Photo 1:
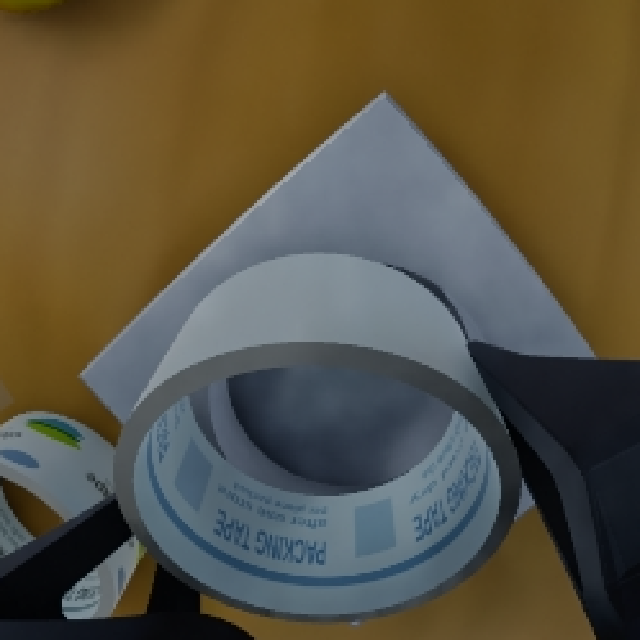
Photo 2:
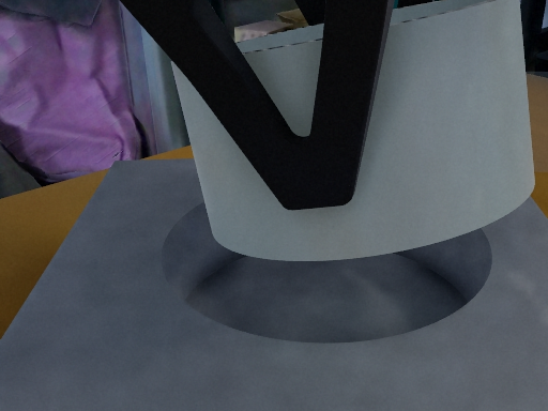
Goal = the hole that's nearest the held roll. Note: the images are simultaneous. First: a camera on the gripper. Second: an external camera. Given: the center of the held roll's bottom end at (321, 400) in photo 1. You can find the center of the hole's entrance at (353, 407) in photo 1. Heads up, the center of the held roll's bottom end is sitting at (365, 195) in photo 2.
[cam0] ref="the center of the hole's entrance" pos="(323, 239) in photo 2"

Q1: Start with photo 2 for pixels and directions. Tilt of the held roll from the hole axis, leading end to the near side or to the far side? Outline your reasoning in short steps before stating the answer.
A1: If it were straight, the held roll would be seen about 64° from end-on
It's seen about 73° from end-on
Its rear end leans 73 - 64 = 9° to the far side, so its leading end points to the near side
=> Near side

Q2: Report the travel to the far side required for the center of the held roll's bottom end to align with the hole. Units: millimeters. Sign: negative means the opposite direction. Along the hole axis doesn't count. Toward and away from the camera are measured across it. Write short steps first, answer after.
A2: Photo 2: leading end at (365, 195), hole at (323, 239)
Photo 1: leading end at (321, 400), hole at (353, 407)
Let g be the gap along the axis, d the offset away from photo 2's camera, and s the offset to the right in photo 2
s ≈ 11.4 mm
In photo 2 it looks 11.9 mm out along the axis: 0.87 g + 0.5 d - 0.02 s = 11.9
In photo 1 it looks -8.6 mm across the axis (right is positive): -0.86 d - 0.51 s = -8.6
Solving: g = 12.1 mm, d = 3.2 mm
=> -3.2

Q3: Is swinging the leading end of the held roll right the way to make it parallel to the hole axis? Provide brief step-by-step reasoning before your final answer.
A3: Leading end at (365, 195)
10 mm back along its center line: (359, 160)
If it were straight, that would be at (366, 161)
The difference has a component of 6.6 px left
At about 3.81 px/mm, that's 6.6 / 3.81 = 1.7 mm
Its rear end leans asin(1.7 / 10) = 10° that way, so its leading end points right
=> No
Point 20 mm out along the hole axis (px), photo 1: (356, 435)
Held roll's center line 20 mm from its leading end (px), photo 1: (319, 446)
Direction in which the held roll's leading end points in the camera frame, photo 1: [0.02, -0.34, 0.94]
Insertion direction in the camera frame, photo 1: [0.00, -0.11, 0.99]
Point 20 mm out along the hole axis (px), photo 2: (322, 173)
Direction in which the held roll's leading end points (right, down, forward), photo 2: [0.20, 0.94, 0.29]
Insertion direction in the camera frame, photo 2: [0.04, 0.89, 0.45]
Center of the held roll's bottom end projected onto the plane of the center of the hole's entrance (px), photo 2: (364, 234)
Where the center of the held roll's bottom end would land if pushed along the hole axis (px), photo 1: (322, 385)
